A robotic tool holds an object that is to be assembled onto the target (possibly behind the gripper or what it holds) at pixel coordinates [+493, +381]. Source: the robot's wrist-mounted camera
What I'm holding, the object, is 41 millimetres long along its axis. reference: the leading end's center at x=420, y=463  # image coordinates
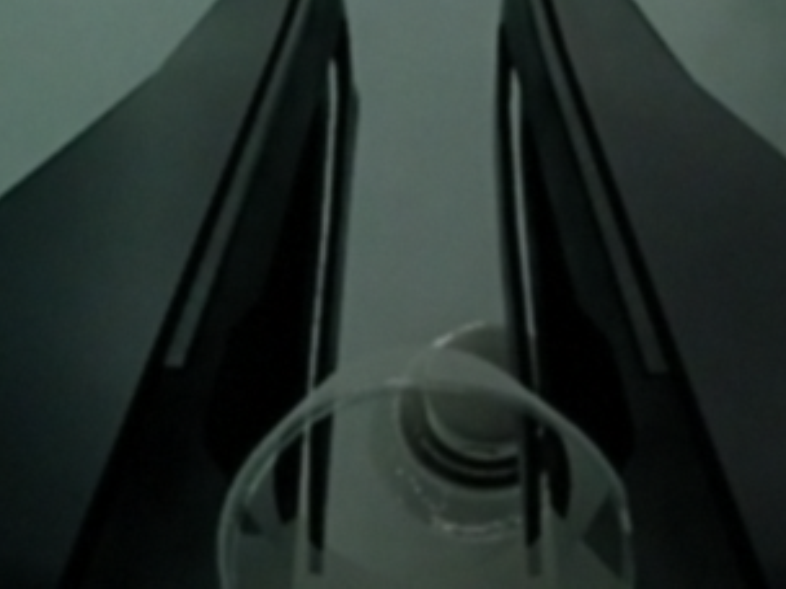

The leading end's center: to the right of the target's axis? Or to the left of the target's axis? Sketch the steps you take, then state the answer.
Leading end at x=420, y=463, target at x=493, y=381
Gap along the axis ≈ 6.7 mm
Pushed straight on, it lands at x=422, y=469
Its miss has a component of 70.8 px to the left
Scale that way ≈ 10.4 px/mm
Offset = 70.8 / 10.4 = 6.8 mm
Answer: left
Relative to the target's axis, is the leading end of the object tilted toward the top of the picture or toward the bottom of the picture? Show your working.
Leading end at x=420, y=463
30 mm back along its center line: x=425, y=527
If it were straight, that would be at x=407, y=427
The difference has a component of 99.0 px toward the bottom of the picture
At about 13.9 px/mm, that's 99.0 / 13.9 = 7.1 mm
Its top leans asin(7.1 / 30) = 14° that way, so its leading end points toward the top of the picture
Answer: up
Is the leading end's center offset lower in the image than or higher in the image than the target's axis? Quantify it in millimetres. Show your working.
Leading end at x=420, y=463, target at x=493, y=381
Gap along the axis ≈ 6.7 mm
Pushed straight on, it lands at x=422, y=469
Its miss has a component of 87.8 px toward the bottom of the picture
Scale that way ≈ 9.25 px/mm
Offset = 87.8 / 9.25 = 9.5 mm
Answer: lower, 9.5 mm
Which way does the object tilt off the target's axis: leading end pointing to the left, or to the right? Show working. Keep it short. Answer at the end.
Leading end at x=420, y=463
30 mm back along its center line: x=425, y=527
If it were straight, that would be at x=407, y=427
The difference has a component of 19.4 px to the right
At about 15.77 px/mm, that's 19.4 / 15.77 = 1.2 mm
Its top leans asin(1.2 / 30) = 2° that way, so its leading end points to the left
Answer: left
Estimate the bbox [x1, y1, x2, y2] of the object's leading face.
[287, 345, 553, 578]
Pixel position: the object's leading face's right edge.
x=553, y=461
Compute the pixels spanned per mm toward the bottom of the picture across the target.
9.1
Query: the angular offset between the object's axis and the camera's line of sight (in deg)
9°
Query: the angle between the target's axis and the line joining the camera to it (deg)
10°
